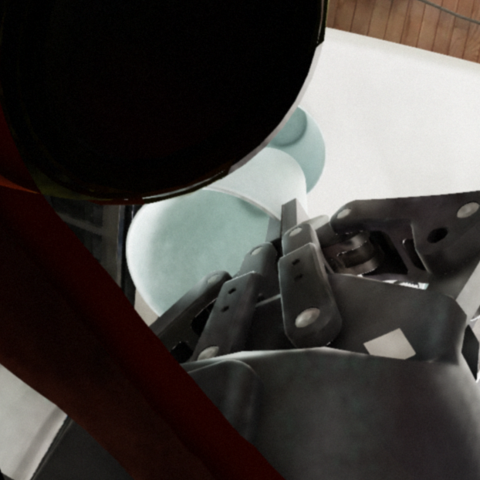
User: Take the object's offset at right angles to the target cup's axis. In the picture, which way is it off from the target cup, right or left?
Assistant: right
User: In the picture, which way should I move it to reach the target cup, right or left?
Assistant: left
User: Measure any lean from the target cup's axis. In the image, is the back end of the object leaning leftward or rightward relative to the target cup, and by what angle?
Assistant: Leftward, 5°
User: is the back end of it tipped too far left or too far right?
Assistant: left
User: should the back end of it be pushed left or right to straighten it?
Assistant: right
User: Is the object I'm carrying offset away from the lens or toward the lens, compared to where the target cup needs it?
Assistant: It's offset away from the lens.
